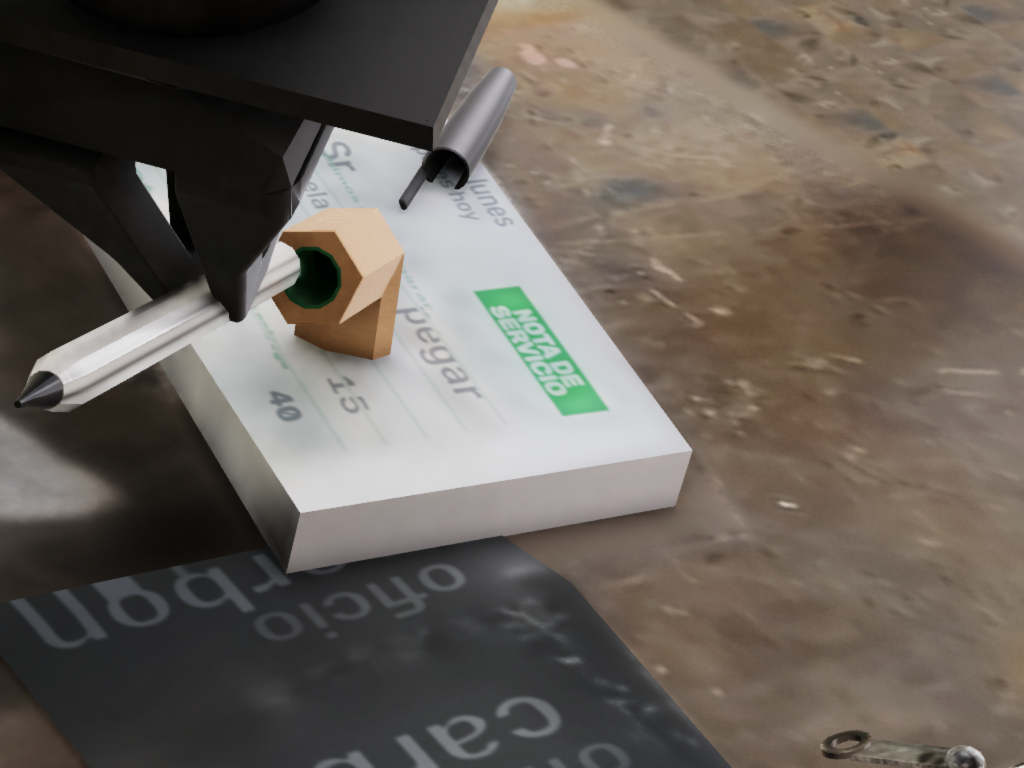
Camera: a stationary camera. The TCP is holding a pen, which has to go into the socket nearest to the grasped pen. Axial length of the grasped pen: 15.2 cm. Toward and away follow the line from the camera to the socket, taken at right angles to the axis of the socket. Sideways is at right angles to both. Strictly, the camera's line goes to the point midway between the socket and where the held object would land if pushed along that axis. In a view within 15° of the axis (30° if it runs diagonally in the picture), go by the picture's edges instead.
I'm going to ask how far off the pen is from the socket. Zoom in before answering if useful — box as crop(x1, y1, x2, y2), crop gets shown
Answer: crop(190, 170, 360, 340)
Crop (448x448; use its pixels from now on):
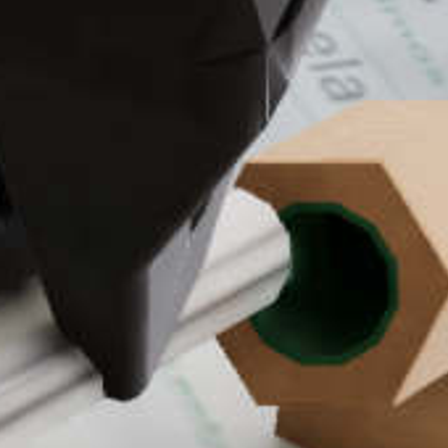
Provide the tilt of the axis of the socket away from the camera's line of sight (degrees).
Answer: 17
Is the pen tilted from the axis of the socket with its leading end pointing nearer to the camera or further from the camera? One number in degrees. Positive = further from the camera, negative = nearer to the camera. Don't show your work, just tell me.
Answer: 0
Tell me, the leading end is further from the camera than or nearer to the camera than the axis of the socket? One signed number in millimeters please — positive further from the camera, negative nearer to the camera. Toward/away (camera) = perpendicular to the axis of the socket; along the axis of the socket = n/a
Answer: +3
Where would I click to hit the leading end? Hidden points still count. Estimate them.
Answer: [226, 253]
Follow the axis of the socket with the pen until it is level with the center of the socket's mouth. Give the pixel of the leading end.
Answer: [254, 238]
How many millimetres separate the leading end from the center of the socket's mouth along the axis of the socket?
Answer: 8 mm
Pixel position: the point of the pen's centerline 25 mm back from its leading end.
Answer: [135, 302]
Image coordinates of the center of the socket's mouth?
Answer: [318, 284]
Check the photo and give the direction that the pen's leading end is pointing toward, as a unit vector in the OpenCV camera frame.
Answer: [0.20, -0.17, 0.96]
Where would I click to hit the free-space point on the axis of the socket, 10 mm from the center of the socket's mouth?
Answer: [284, 303]
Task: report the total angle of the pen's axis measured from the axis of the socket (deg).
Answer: 0
